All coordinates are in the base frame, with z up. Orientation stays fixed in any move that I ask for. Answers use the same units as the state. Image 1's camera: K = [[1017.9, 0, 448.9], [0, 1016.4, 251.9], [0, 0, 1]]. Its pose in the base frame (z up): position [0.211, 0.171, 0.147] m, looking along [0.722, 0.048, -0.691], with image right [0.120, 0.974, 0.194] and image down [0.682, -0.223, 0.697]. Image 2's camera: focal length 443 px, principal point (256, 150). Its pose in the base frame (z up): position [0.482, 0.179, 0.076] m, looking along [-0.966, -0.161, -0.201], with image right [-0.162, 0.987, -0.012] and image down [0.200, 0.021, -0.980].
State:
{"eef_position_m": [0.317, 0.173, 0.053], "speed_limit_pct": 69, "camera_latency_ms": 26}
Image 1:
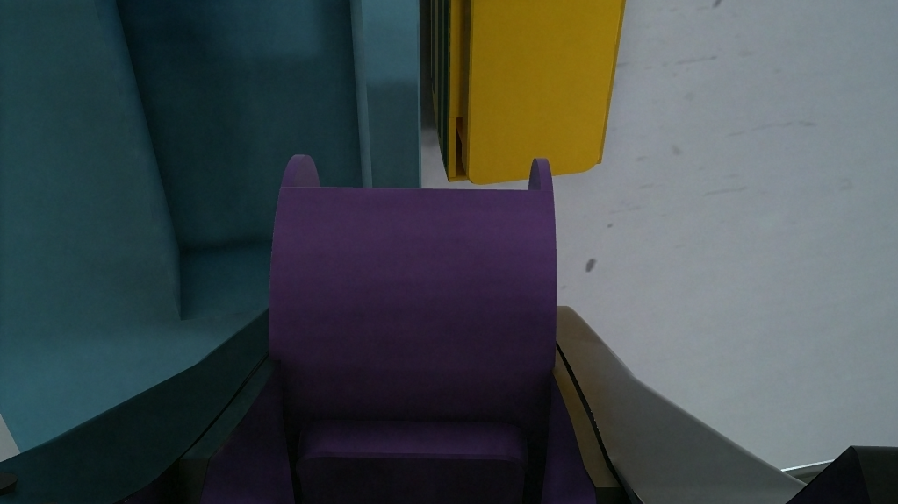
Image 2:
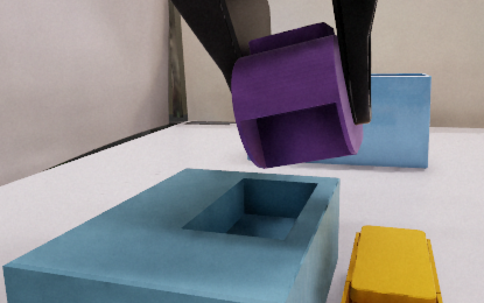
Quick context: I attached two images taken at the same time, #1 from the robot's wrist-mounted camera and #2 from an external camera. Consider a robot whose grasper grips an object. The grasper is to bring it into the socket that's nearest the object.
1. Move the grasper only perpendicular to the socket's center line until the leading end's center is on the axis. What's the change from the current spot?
[-0.008, -0.022, 0.000]
